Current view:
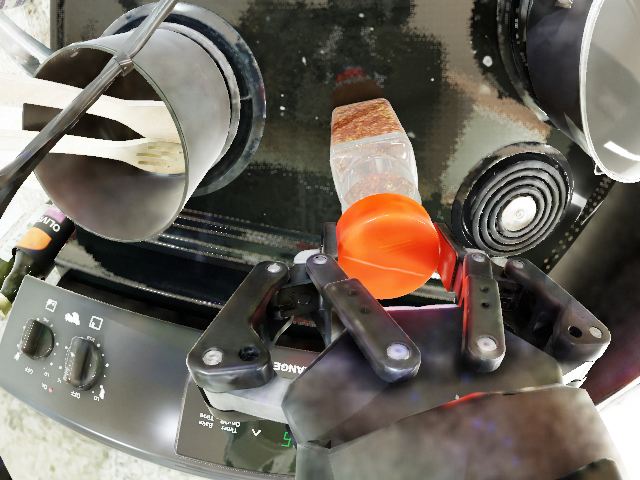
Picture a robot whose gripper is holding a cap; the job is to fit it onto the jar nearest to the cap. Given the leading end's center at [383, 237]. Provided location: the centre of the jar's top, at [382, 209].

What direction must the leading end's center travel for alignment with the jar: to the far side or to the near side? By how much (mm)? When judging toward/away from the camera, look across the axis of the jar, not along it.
0.2 mm to the near side
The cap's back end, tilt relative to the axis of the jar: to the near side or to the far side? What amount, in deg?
5° to the near side
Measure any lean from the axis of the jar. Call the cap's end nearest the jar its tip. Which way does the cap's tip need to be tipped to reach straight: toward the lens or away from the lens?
Toward the lens, by 5°.
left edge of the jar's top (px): [342, 216]
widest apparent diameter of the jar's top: 80 px
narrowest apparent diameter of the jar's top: 65 px
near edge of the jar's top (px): [375, 174]
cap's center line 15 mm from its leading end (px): [387, 253]
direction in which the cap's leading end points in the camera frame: [0.02, -0.58, 0.82]
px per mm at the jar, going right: 1.6
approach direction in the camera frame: [0.05, -0.66, 0.75]
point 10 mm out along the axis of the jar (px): [383, 218]
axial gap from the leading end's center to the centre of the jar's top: 26.0 mm
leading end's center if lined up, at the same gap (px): [387, 236]
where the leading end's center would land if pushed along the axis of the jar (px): [378, 210]
